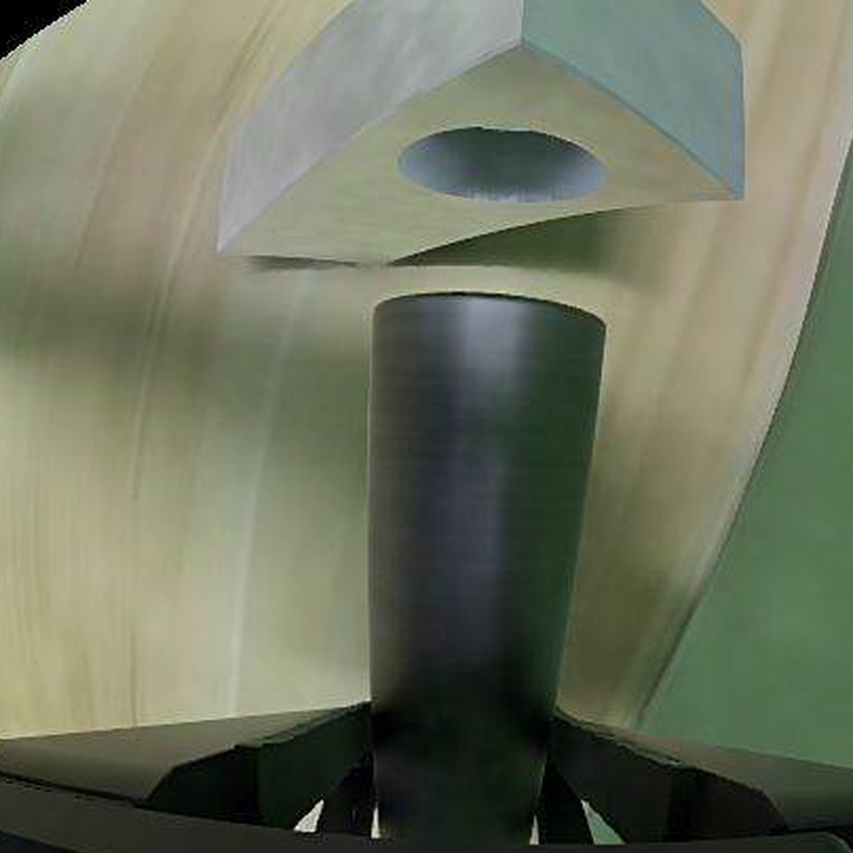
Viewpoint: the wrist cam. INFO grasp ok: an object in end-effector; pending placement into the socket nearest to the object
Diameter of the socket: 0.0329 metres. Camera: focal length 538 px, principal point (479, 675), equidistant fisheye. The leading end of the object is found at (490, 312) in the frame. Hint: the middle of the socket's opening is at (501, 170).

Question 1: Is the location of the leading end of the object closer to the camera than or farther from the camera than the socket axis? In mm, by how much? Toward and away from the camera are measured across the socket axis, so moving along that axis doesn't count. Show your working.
Leading end at (490, 312), socket at (501, 170)
Gap along the axis ≈ 27.9 mm
Pushed straight in, it lands at (503, 141)
Its miss has a component of 28.1 px closer to the camera
Scale that way ≈ 2.48 px/mm
Offset = 28.1 / 2.48 = 11.3 mm
Final answer: 11.3 mm closer
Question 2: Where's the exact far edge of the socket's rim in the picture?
(499, 201)
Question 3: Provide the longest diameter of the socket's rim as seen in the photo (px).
209
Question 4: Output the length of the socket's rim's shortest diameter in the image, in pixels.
74
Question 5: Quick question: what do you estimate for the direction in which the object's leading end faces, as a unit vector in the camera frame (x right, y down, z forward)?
[0.07, -0.86, -0.50]
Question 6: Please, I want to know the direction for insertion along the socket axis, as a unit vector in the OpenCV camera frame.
[0.07, -0.87, -0.50]
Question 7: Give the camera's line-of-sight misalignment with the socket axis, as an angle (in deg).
66
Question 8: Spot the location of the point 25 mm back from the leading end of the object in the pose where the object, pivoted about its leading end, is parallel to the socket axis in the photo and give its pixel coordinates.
(478, 481)
